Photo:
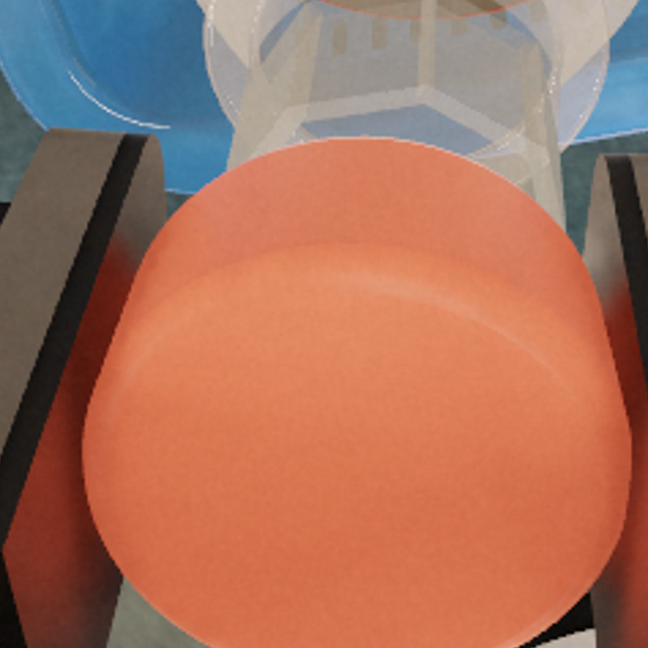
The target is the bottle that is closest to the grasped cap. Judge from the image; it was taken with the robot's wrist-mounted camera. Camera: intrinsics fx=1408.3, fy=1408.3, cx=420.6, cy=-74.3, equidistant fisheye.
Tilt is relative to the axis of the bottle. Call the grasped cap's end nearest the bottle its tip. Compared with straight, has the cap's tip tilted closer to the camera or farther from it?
Farther from the camera.
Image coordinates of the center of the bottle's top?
(396, 226)
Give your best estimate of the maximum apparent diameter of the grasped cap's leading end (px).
466
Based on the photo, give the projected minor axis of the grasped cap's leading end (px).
394
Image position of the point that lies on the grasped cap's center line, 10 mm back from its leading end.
(359, 434)
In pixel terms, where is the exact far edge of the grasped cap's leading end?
(354, 523)
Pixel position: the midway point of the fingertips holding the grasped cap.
(369, 318)
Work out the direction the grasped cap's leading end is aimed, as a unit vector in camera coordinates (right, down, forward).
[-0.01, -0.25, 0.97]
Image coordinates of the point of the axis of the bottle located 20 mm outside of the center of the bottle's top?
(383, 449)
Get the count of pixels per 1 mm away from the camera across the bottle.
11.0
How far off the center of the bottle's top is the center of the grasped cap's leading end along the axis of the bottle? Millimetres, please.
11 mm
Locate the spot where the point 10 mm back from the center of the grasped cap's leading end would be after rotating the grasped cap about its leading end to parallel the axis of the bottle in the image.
(355, 465)
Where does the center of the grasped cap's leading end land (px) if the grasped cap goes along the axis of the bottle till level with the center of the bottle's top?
(373, 225)
